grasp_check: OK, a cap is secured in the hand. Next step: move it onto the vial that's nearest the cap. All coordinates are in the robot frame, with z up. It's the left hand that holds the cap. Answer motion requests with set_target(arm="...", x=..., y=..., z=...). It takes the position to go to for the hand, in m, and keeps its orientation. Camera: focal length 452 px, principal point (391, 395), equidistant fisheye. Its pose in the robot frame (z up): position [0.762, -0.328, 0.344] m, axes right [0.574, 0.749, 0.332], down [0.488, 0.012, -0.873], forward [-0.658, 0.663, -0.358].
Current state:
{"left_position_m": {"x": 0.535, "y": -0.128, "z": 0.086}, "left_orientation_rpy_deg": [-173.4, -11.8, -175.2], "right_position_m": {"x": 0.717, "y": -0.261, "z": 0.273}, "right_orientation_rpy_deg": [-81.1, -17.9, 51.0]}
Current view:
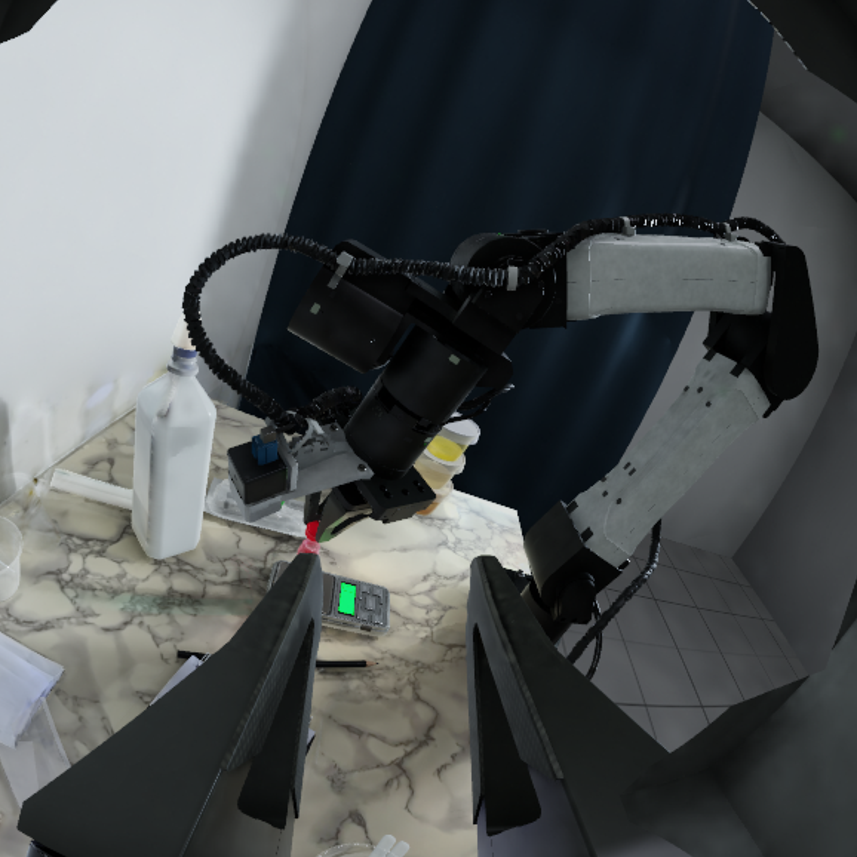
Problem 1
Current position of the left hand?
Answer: {"x": 0.535, "y": -0.128, "z": 0.086}
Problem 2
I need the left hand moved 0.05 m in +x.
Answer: set_target(arm="left", x=0.585, y=-0.128, z=0.086)
